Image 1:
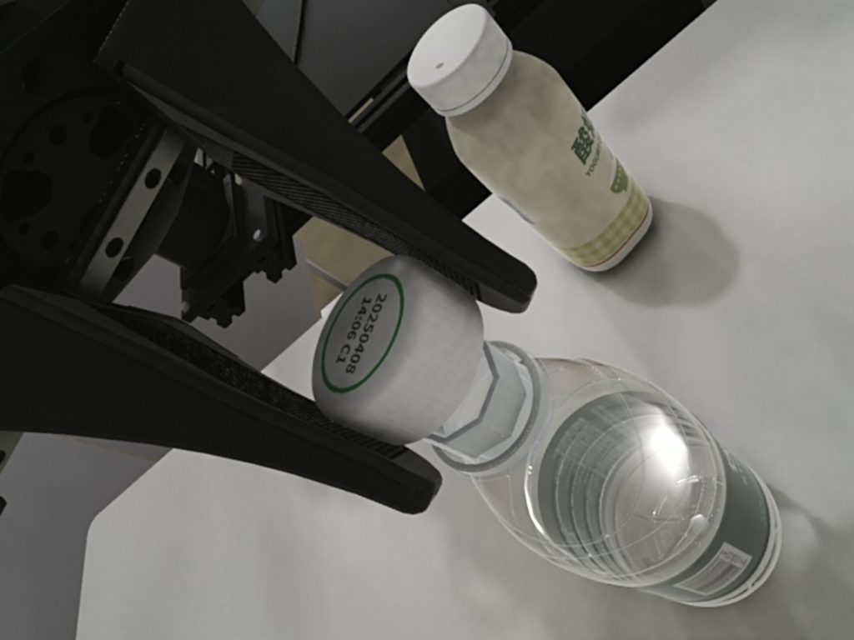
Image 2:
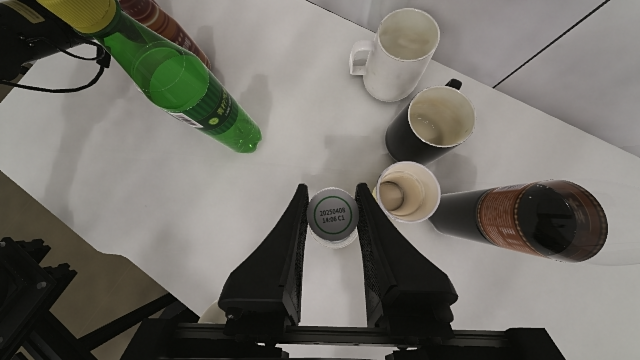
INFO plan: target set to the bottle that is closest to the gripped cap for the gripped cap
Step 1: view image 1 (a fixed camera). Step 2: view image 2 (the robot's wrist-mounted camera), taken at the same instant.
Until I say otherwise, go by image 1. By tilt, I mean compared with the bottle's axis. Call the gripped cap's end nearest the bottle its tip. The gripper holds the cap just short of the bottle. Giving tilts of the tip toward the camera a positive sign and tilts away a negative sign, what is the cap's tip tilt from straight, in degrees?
+8.7°

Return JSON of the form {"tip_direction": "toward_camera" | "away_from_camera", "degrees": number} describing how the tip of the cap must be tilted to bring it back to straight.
{"tip_direction": "away_from_camera", "degrees": 8.7}

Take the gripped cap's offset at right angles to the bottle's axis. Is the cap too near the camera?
Yes

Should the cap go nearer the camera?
No

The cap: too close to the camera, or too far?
Too close
